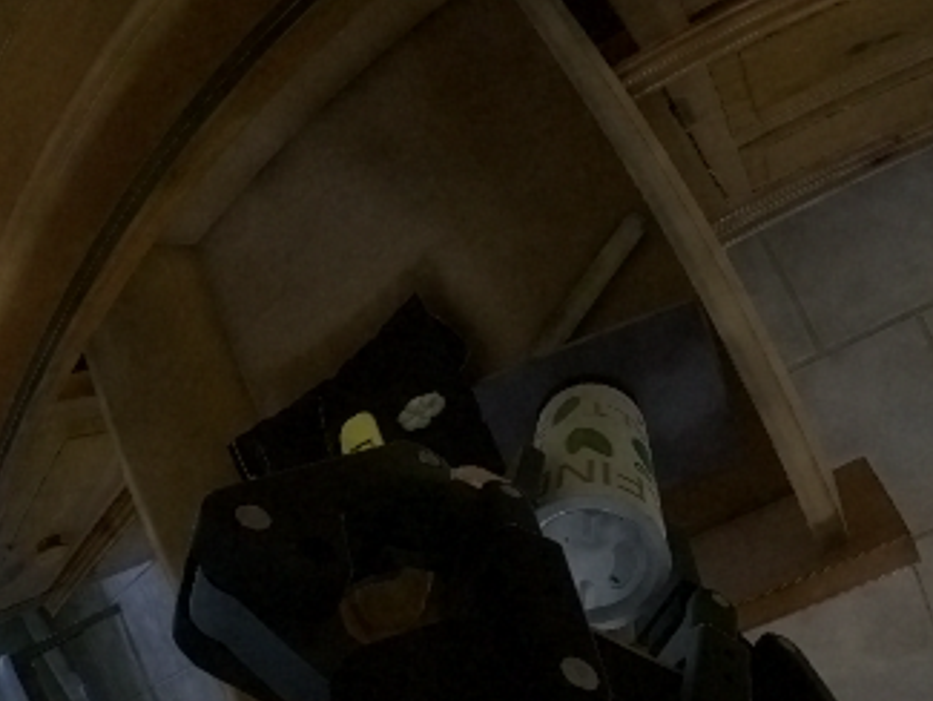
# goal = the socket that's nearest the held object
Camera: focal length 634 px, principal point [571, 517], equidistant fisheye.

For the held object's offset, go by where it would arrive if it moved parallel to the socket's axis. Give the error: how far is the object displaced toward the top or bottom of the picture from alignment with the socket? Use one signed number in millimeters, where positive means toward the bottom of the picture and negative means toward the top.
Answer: -2.9 mm

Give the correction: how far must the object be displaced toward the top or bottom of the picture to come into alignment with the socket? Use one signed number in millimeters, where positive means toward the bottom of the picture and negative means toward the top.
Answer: +2.9 mm

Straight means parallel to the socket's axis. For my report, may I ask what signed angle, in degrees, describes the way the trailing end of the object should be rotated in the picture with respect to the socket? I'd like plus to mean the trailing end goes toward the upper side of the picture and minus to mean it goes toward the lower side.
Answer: +8°

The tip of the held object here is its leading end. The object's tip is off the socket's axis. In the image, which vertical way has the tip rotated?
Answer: Up

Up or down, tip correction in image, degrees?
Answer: Down 8°

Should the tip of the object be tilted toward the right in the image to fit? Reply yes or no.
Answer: no

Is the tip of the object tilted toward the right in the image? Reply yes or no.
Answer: yes

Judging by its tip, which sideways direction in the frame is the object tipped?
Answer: Right
